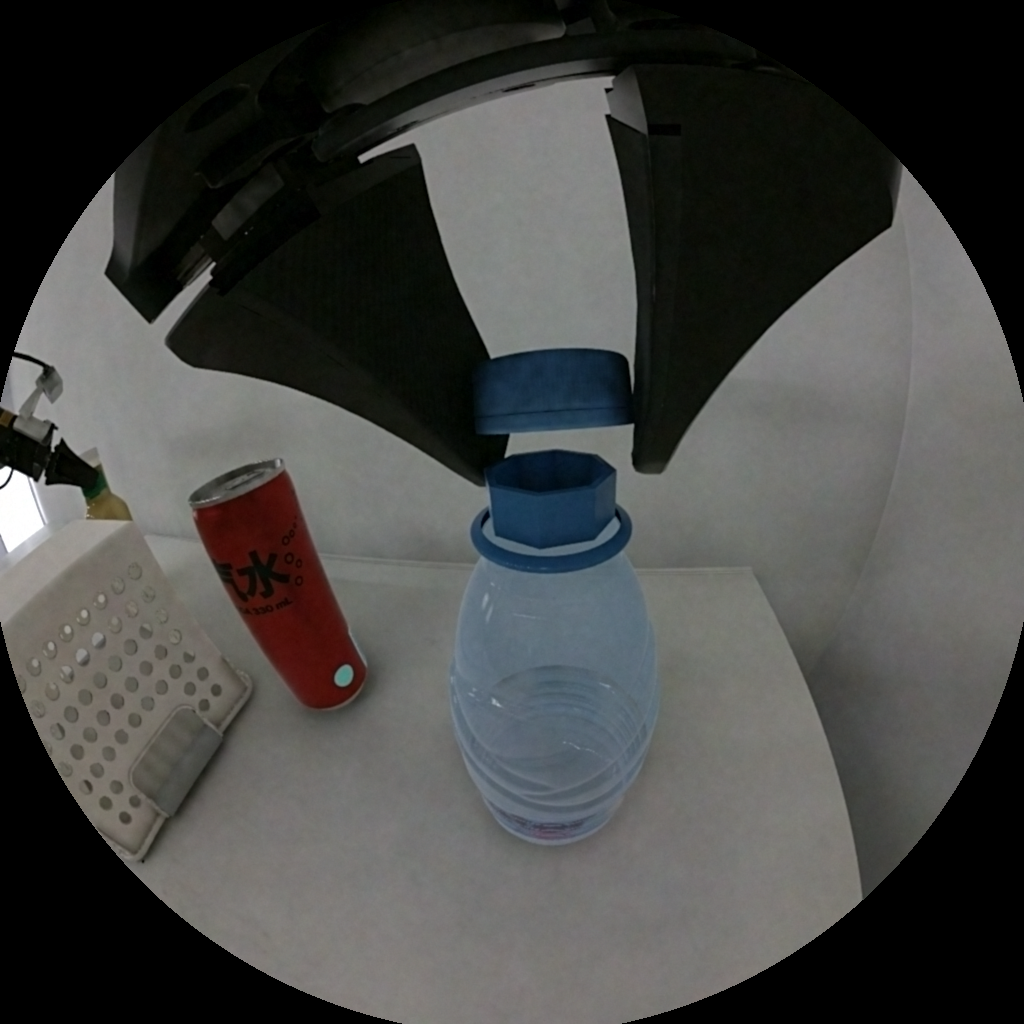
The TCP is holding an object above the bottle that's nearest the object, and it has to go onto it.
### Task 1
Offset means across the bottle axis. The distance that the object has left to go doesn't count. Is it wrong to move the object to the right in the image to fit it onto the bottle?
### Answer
Yes
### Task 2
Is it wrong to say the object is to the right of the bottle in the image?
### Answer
No
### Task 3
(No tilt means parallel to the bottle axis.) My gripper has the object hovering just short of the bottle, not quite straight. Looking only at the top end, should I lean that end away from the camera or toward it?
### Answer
Toward the camera.
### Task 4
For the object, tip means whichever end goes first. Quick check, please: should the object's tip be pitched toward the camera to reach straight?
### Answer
No
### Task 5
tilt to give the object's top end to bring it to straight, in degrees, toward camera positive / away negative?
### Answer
+11°
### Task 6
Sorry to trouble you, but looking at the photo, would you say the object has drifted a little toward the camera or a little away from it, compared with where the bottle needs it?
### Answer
away
